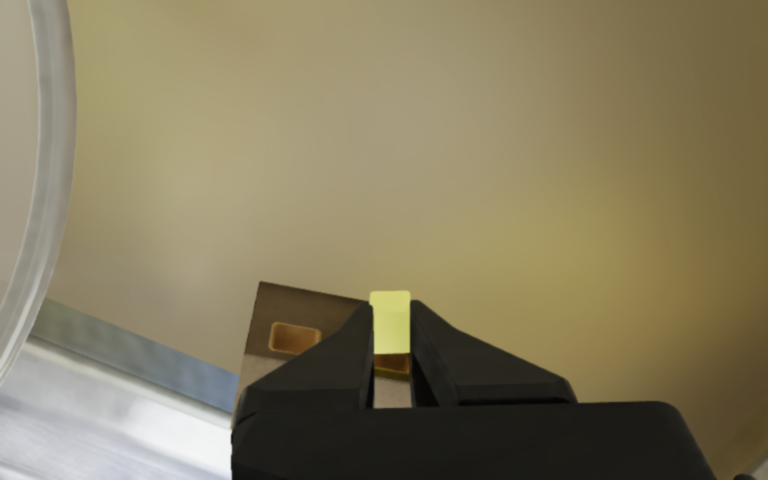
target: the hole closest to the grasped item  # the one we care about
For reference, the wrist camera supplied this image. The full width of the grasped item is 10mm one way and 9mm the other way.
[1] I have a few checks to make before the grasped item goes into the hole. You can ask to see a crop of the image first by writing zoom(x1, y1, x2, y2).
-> zoom(300, 270, 460, 430)
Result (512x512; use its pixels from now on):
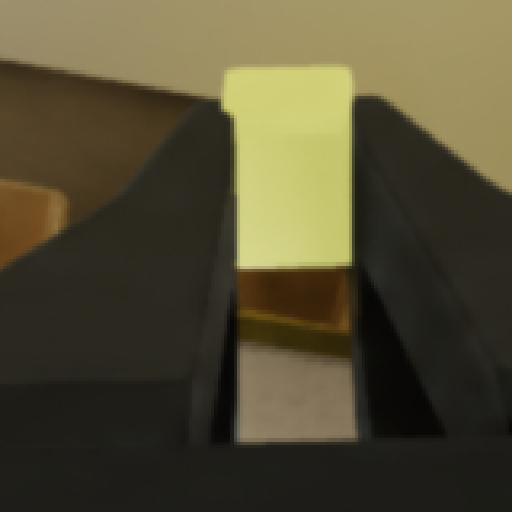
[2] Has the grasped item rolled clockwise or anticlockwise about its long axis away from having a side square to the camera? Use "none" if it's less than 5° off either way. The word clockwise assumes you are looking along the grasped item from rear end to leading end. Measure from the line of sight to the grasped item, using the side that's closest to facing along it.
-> none
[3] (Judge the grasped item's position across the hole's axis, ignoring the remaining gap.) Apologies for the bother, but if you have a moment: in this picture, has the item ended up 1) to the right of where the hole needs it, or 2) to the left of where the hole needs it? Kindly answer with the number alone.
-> 2
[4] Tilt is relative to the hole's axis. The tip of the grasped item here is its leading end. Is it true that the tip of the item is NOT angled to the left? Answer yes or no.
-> yes
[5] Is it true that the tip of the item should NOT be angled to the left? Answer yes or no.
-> no
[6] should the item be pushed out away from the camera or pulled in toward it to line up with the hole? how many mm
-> pushed out away from the camera, 4.5 mm
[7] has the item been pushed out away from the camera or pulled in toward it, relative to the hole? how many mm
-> pulled in toward the camera, 4.5 mm
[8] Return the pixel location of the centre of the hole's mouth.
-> (294, 278)
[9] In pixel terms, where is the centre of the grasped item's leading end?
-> (294, 239)
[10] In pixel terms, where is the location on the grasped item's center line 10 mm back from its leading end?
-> (288, 135)
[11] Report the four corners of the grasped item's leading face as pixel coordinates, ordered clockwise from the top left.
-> (233, 207), (357, 204), (357, 273), (228, 276)
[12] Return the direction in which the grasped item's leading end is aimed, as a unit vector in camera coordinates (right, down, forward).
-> [0.05, 0.87, 0.49]
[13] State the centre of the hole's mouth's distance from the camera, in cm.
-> 21.5 cm
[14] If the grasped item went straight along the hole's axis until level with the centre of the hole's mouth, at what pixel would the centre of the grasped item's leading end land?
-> (273, 307)
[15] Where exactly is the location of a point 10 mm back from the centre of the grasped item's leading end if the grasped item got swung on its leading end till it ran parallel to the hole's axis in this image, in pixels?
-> (324, 138)
